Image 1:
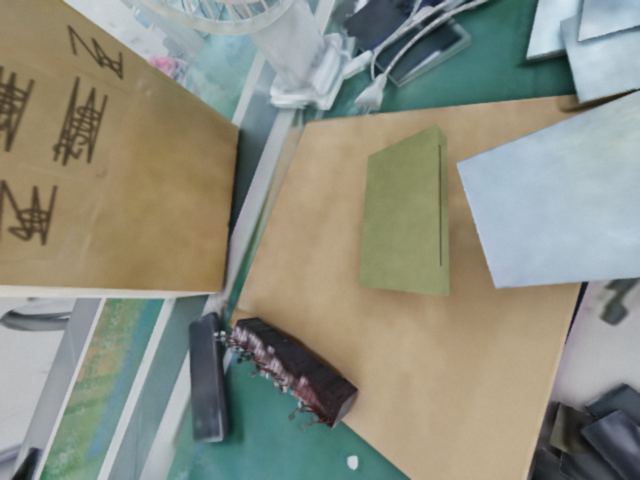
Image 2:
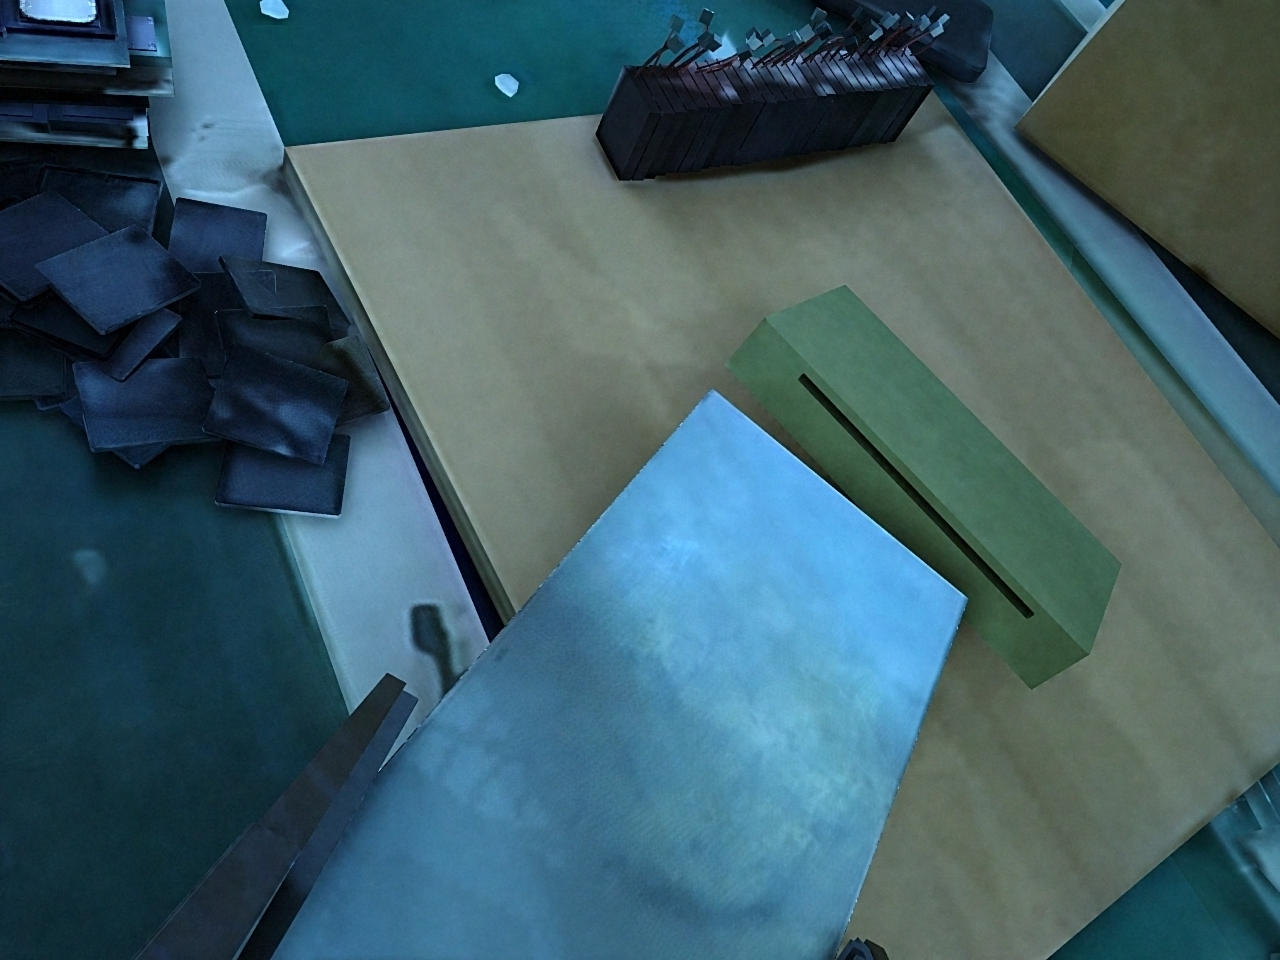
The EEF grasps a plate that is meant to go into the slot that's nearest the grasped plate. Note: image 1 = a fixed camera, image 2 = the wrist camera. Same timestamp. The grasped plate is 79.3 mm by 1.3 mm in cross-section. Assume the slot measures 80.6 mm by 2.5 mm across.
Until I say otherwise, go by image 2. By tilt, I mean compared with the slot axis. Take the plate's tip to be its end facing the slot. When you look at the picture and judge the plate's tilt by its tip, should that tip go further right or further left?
The tip should go further right.

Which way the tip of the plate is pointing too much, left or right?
It points too much to the left.

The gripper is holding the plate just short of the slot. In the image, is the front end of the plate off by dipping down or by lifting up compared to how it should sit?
up

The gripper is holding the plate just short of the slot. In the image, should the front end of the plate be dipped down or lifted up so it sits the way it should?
down

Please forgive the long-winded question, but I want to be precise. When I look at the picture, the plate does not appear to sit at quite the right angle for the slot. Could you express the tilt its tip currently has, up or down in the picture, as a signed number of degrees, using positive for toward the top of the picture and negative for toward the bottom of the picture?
+15°

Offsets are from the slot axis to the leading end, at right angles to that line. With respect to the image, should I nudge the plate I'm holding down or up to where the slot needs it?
down

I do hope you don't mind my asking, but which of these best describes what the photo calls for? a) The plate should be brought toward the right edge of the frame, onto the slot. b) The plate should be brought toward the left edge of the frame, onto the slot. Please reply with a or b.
a
